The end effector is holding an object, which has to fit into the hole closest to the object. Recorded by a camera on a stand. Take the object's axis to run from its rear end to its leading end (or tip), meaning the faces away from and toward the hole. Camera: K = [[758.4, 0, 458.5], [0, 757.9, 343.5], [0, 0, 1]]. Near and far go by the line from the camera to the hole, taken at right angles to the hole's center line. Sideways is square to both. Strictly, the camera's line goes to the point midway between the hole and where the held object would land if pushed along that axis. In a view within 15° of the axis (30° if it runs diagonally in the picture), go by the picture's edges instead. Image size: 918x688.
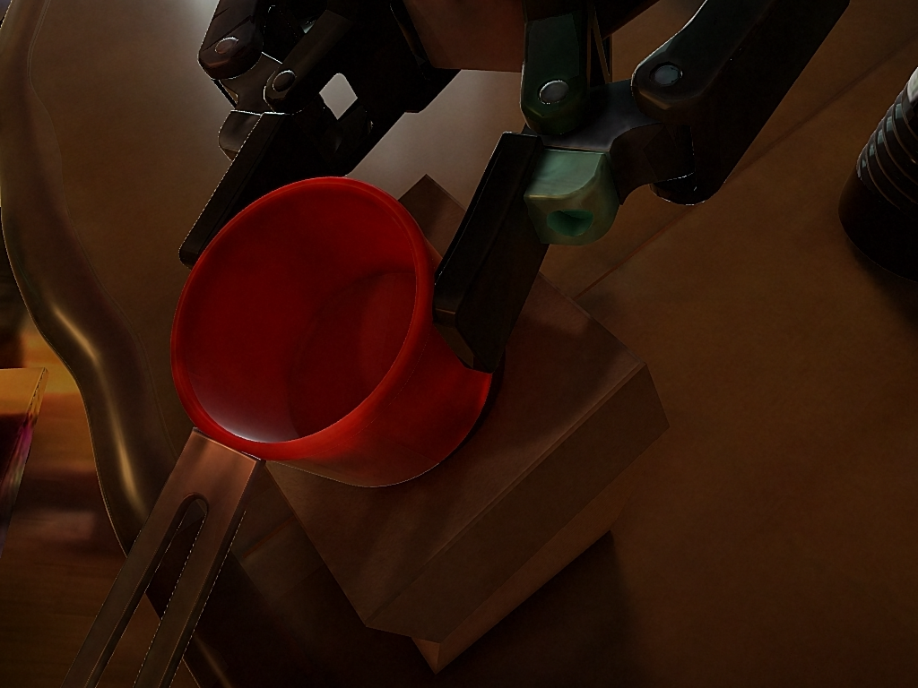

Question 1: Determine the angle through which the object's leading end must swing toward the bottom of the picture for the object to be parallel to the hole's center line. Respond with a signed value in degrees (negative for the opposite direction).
+4
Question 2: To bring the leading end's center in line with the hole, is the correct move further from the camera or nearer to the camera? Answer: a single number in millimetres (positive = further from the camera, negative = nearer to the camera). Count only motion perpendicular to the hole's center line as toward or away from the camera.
+2.8
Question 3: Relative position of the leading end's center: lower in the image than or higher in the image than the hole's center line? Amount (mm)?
lower, 1.7 mm
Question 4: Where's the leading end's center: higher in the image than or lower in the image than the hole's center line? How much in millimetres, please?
lower, 1.7 mm
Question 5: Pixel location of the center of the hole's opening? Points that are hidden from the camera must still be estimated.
[395, 368]
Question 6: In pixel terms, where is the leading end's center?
[385, 370]
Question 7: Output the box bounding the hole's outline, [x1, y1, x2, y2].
[294, 269, 505, 482]
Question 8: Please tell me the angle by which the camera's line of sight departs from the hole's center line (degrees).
35°
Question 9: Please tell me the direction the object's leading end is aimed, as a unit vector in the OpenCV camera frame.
[0.37, 0.33, 0.87]
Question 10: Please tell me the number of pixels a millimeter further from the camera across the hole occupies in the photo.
3.7
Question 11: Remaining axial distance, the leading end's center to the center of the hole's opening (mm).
6.2 mm
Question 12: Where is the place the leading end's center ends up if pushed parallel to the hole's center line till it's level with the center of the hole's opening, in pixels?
[397, 381]
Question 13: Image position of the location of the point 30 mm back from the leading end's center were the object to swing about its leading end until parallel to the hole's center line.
[311, 305]
